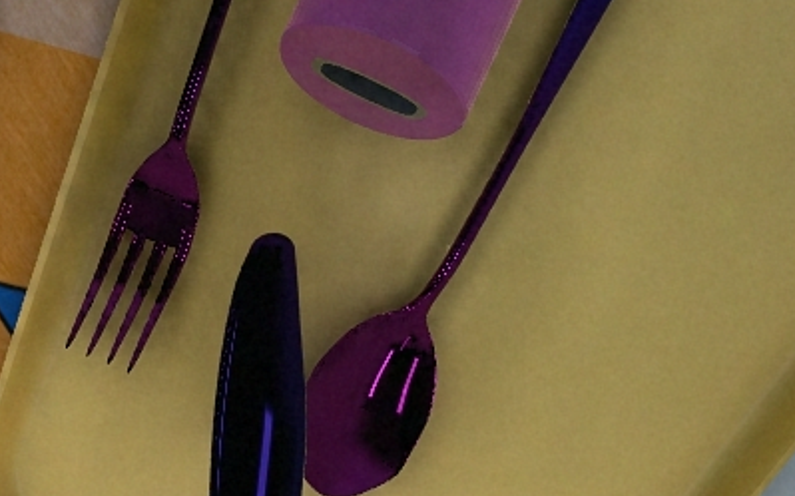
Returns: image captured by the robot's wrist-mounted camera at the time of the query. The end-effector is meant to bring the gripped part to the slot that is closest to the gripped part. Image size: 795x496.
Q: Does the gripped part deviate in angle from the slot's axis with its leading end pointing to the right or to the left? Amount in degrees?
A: Left, 20°
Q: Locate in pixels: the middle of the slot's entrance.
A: [368, 90]
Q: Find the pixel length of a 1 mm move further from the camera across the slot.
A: 2.4
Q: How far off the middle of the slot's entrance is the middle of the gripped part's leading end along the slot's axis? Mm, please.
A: 31.1 mm
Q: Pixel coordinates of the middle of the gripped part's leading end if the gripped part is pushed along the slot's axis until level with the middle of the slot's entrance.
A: [345, 75]
